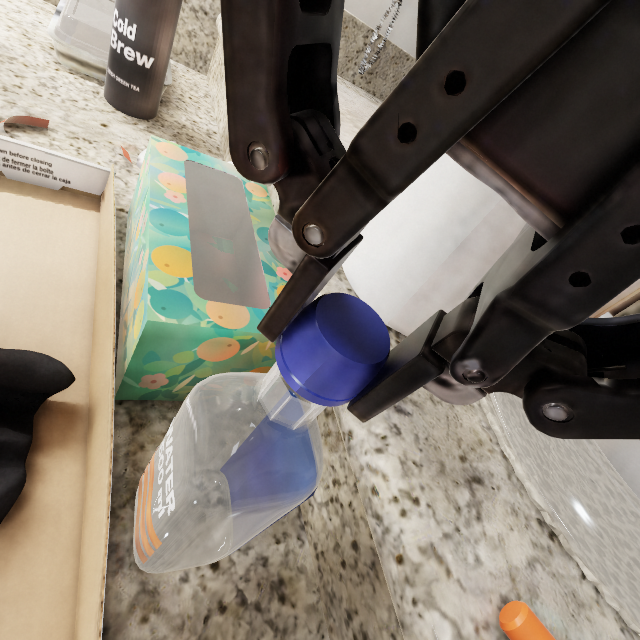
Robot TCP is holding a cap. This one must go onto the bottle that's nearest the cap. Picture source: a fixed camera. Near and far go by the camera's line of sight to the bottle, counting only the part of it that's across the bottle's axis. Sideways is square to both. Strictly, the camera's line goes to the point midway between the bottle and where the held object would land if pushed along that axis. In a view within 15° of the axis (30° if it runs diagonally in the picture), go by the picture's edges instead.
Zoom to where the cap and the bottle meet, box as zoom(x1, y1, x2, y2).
zoom(130, 270, 360, 500)
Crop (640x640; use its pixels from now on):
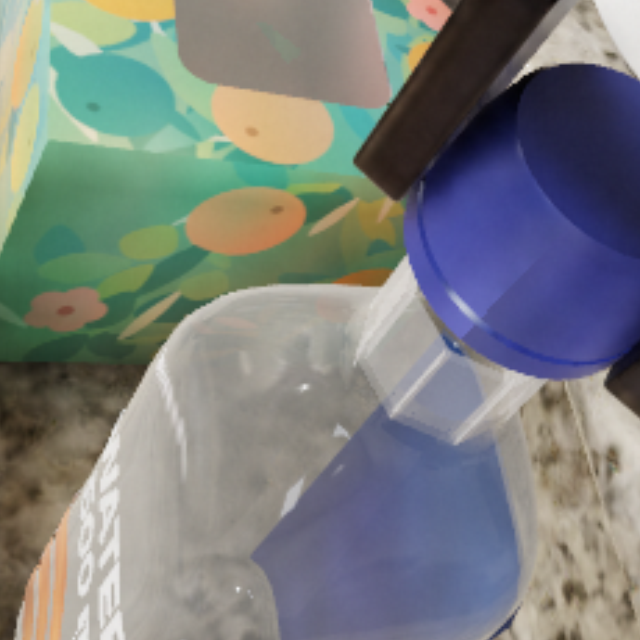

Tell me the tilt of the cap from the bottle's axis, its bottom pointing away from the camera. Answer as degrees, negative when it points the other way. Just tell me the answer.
4

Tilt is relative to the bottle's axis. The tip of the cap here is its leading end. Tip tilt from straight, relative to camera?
4° away from the camera.

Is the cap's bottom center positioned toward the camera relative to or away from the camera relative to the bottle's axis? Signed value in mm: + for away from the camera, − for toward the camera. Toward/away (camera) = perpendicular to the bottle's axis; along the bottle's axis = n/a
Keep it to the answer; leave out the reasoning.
-10

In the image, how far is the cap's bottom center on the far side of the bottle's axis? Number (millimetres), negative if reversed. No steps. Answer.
-10

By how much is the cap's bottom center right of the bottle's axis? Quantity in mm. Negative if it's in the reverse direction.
0
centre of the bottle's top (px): [492, 300]
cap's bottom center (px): [526, 258]
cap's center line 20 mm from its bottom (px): [615, 164]
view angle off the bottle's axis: 44 degrees
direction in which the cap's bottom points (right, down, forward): [-0.47, 0.57, 0.68]
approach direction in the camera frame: [-0.48, 0.62, 0.62]
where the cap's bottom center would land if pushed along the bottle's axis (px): [453, 341]
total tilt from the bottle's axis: 4 degrees
